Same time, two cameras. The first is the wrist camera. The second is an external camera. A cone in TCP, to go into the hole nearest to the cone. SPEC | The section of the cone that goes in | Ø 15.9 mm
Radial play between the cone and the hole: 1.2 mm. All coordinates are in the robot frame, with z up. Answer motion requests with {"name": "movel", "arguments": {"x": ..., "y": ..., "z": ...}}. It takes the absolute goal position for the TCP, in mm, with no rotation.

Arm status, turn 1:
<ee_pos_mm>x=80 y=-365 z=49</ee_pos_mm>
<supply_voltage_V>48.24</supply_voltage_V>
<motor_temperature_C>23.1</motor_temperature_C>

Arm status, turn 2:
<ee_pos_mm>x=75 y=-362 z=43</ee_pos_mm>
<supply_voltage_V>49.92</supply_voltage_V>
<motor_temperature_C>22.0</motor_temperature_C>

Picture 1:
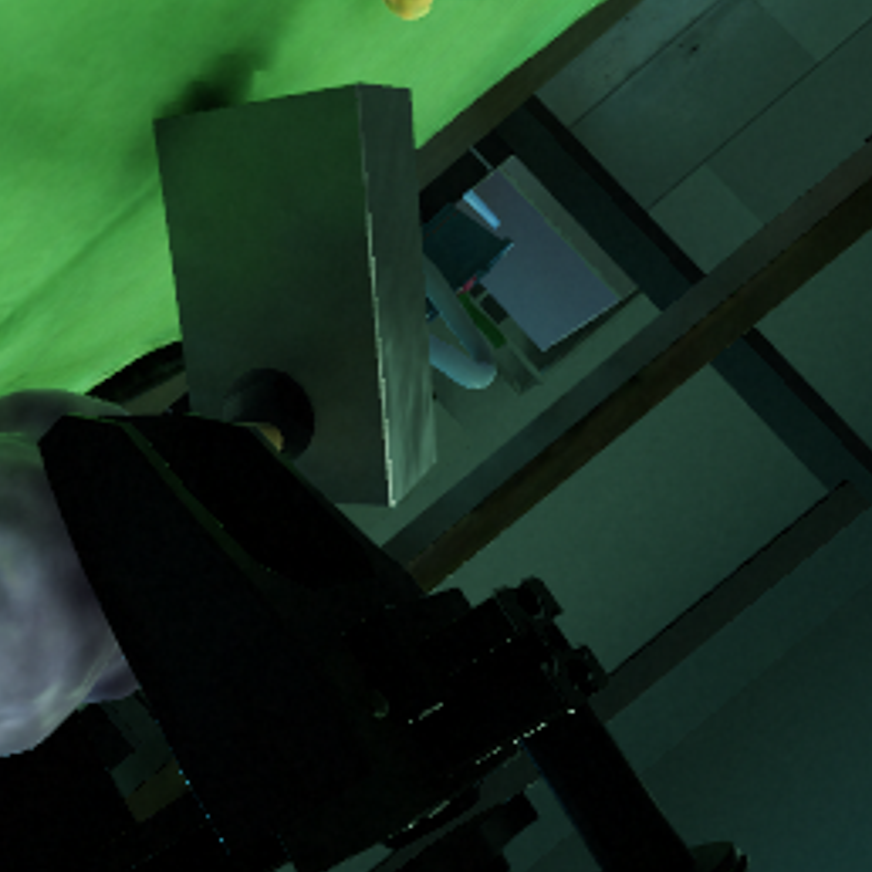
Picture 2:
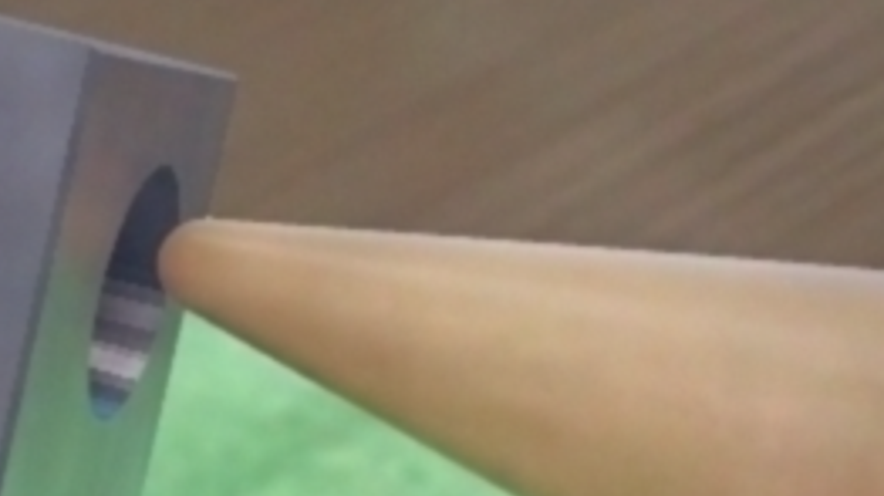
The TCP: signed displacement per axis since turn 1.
x=-5 y=3 z=-6
